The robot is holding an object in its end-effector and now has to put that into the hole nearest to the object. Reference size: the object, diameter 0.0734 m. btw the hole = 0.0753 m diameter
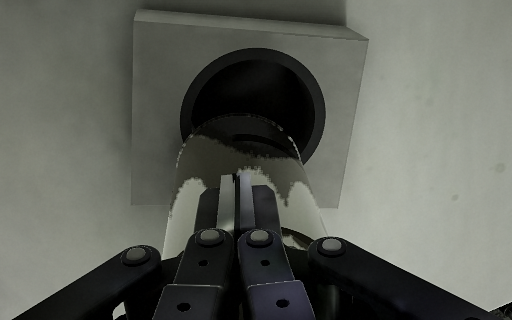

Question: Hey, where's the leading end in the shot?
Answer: [239, 172]

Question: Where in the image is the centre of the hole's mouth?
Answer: [254, 121]

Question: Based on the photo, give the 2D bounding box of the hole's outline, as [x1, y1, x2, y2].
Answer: [191, 59, 314, 177]

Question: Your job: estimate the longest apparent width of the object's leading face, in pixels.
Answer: 126

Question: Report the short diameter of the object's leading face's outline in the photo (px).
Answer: 114

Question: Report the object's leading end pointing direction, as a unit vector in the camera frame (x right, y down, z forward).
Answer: [-0.07, -0.39, 0.92]

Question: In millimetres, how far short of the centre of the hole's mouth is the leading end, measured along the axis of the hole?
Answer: 19.1 mm

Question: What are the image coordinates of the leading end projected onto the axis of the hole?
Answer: [259, 132]

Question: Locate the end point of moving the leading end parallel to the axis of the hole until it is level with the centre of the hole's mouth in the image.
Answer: [235, 159]

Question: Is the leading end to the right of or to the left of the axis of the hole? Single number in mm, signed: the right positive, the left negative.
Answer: -19.0

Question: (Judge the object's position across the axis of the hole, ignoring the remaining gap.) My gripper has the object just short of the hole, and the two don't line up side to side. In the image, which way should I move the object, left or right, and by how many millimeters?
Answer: Right, 19.0 mm

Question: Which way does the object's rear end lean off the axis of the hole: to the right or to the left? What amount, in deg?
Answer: 5° left

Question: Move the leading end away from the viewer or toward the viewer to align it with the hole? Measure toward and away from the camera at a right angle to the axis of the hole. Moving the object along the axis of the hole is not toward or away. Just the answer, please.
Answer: toward

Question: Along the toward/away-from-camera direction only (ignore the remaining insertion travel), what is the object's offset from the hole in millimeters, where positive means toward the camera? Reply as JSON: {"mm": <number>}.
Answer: {"mm": -19.3}

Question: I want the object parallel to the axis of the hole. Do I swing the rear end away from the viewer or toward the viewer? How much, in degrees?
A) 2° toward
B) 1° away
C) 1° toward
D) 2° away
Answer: D

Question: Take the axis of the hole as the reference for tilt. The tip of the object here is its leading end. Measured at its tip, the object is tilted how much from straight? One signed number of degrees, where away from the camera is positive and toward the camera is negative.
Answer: +2°
